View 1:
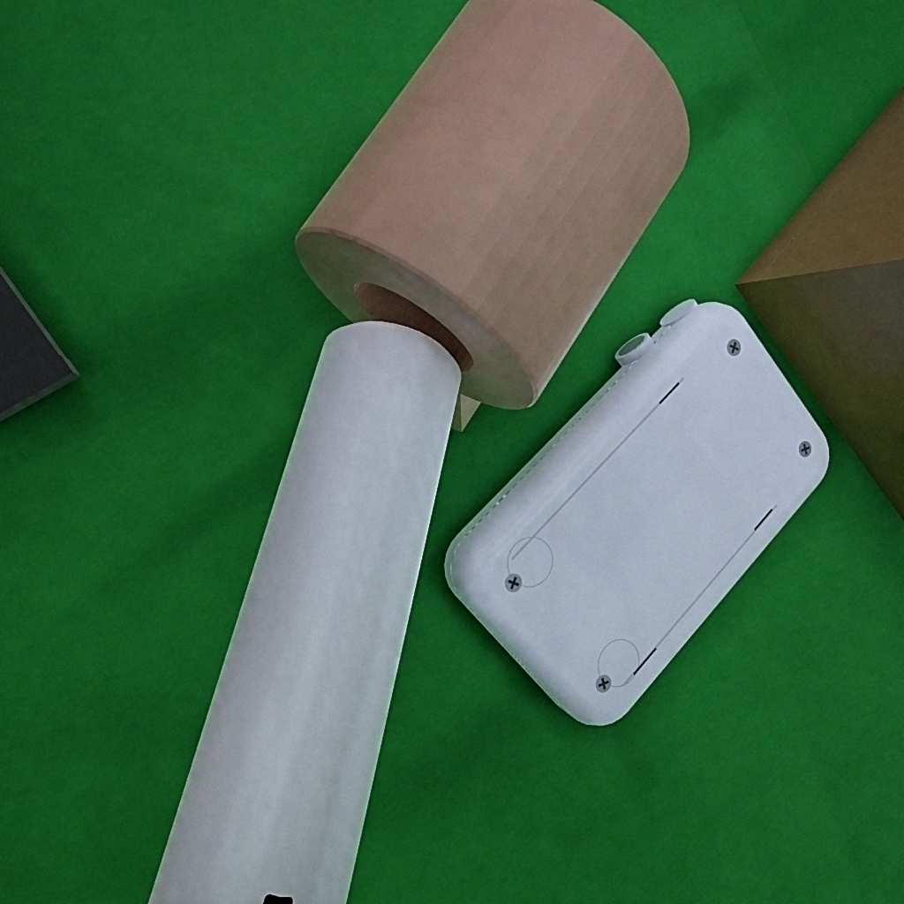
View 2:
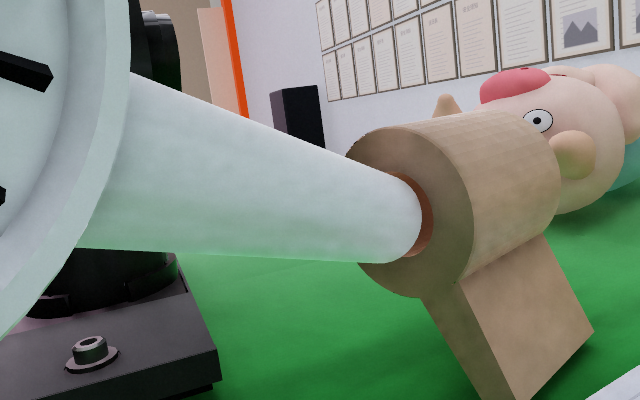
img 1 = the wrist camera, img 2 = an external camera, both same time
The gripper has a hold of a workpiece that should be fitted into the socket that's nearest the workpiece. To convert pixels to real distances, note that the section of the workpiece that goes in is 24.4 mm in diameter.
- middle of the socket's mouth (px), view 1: (413, 329)
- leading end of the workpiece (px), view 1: (394, 357)
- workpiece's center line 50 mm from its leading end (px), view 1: (317, 643)
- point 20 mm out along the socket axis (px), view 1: (350, 422)
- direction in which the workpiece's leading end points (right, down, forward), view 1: [0.20, -0.90, 0.40]
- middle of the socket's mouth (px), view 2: (396, 214)
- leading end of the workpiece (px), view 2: (382, 219)
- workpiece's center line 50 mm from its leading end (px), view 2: (270, 195)
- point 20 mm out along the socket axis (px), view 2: (348, 232)
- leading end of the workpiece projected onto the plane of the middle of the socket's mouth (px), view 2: (396, 214)
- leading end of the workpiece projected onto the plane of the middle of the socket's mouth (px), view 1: (414, 328)

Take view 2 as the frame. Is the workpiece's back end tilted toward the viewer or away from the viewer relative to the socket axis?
toward

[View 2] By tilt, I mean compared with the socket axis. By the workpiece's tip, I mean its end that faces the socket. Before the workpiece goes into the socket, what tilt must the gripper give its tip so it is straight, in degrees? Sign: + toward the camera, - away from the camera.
+20°

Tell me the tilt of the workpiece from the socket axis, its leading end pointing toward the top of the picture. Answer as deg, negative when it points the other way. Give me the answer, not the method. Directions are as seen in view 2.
-14

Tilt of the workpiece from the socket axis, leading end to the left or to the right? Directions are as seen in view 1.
left

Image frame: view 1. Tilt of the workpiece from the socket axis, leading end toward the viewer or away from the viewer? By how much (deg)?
away, 18°

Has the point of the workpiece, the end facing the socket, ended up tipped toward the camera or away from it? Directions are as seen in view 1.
Away from it
